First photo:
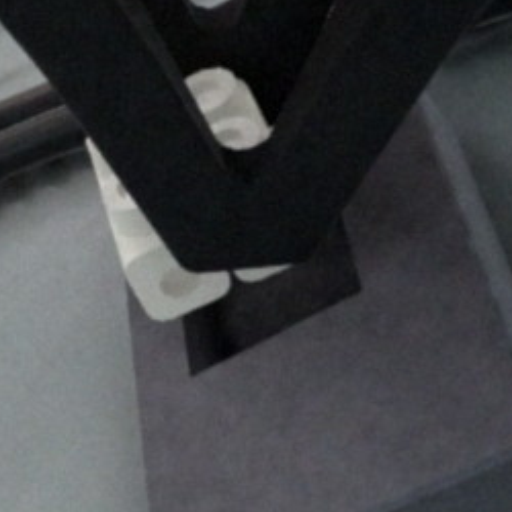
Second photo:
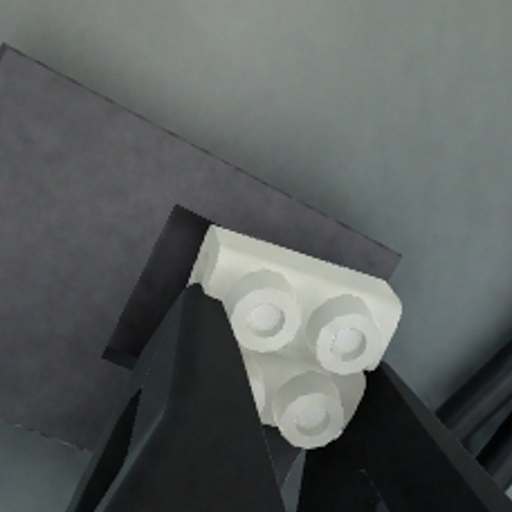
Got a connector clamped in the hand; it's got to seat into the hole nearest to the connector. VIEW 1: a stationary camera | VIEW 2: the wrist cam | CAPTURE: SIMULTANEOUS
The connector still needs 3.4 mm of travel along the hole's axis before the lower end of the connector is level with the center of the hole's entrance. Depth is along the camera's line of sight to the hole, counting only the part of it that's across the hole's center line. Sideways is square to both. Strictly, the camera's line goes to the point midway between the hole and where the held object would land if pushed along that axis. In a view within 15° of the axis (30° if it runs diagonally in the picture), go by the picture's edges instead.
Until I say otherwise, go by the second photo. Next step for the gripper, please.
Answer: Swing the connector's rear end 3 degrees right and 13 degrees up in the image, pivoting on its leading end. Roll it 8 degrees clockwise, as seen from its rear end. Move the connector 5.4 mm left and 0.7 mm down in the image. Then slide it straight in.
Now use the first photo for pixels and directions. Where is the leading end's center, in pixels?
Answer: [214, 225]
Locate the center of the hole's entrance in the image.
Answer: [256, 255]
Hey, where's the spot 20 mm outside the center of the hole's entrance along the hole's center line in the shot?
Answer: [160, 154]
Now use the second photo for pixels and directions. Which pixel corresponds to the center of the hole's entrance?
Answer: [223, 320]
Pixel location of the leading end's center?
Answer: [269, 318]
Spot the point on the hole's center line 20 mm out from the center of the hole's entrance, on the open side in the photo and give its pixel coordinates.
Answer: [255, 359]
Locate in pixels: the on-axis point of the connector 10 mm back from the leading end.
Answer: [283, 354]
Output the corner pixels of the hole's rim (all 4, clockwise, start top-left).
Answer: [175, 203], [340, 285], [267, 427], [100, 357]
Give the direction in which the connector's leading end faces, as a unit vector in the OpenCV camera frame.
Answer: [-0.19, -0.45, 0.87]
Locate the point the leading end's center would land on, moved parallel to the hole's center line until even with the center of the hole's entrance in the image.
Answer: [263, 313]
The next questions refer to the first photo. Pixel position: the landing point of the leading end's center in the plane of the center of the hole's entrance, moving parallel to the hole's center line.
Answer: [229, 240]
